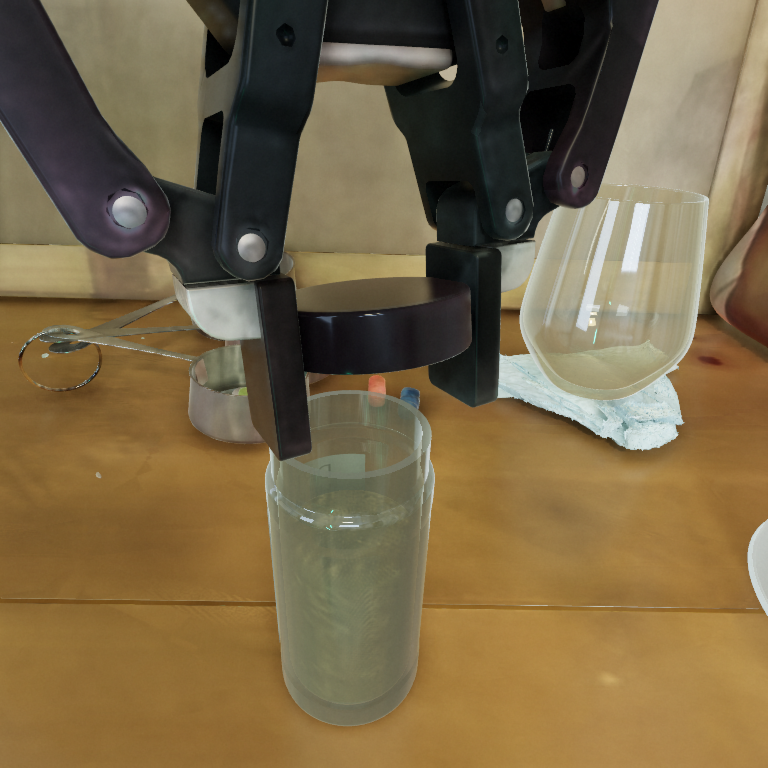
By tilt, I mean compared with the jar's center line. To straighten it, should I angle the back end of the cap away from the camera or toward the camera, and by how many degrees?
Toward the camera, 9 degrees
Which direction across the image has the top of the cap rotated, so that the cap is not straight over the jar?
Left
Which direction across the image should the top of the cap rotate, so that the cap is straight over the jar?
Right
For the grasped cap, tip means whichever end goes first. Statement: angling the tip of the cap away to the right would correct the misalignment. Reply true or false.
false
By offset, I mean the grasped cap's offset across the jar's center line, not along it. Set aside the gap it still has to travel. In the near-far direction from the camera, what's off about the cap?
It's too far from the camera.
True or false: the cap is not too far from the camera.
False
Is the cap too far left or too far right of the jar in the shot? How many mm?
Right, 5.2 mm
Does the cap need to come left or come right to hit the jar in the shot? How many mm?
Left, 5.2 mm
